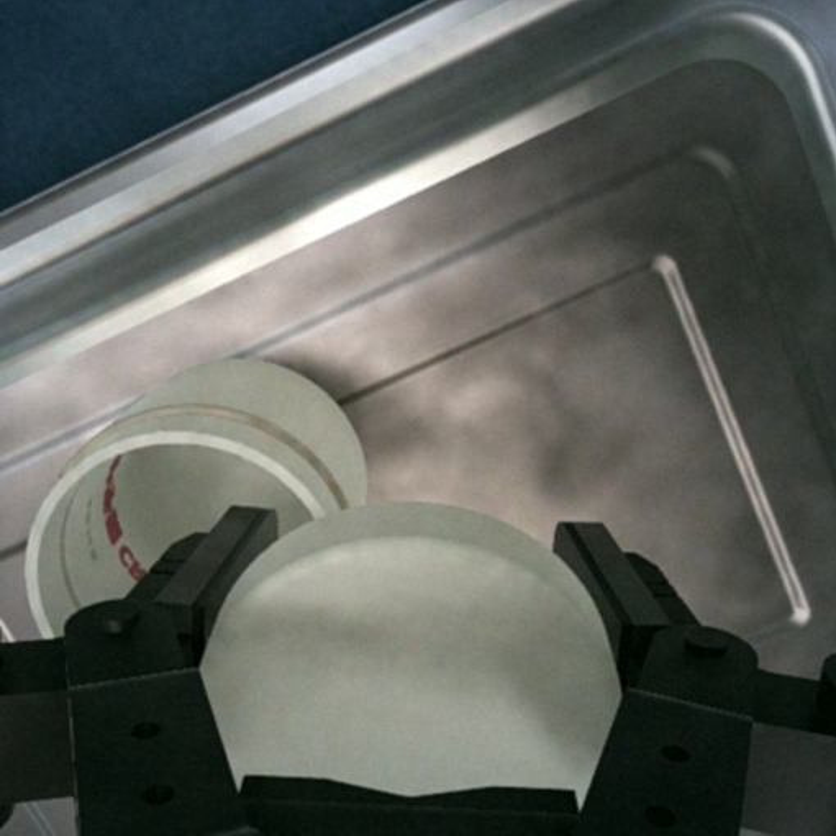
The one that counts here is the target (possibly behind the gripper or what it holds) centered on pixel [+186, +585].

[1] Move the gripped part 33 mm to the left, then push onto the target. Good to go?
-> No. Swing the gripped part's tail end 6° toward the viewer, pivoting on its leading end. Then make that move, and slide it straight on.
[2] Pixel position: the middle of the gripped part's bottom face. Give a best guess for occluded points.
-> (409, 678)
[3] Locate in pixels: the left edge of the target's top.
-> (24, 546)
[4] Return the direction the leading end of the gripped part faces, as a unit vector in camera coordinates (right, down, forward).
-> [0.02, -0.38, 0.93]
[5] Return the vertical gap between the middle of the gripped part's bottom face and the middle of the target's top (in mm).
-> 10
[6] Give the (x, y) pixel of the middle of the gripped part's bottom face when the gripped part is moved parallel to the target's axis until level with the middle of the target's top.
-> (410, 642)
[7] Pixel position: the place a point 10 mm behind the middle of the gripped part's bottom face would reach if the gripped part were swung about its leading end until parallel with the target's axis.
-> (408, 721)
